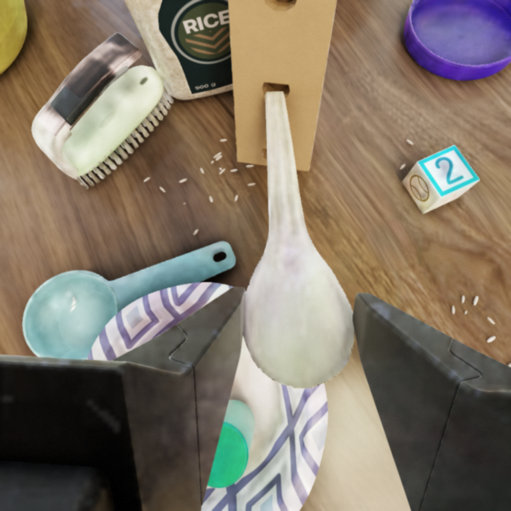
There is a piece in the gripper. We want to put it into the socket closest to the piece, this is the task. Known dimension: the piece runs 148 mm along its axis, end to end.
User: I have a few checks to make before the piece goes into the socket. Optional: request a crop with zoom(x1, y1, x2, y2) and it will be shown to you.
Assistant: zoom(210, 40, 310, 140)
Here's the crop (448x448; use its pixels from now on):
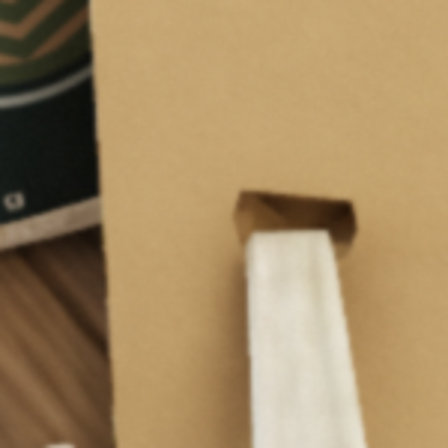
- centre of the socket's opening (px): [294, 233]
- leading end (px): [288, 244]
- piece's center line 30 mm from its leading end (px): [305, 411]
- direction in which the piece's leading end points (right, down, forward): [-0.03, -0.85, 0.52]
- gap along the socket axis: 2.9 mm
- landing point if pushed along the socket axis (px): [293, 232]

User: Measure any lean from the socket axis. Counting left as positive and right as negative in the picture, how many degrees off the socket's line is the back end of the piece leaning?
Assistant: -14.7°

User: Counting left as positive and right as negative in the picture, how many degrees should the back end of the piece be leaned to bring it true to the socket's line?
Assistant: 14.7°
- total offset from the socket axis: 0.2 mm
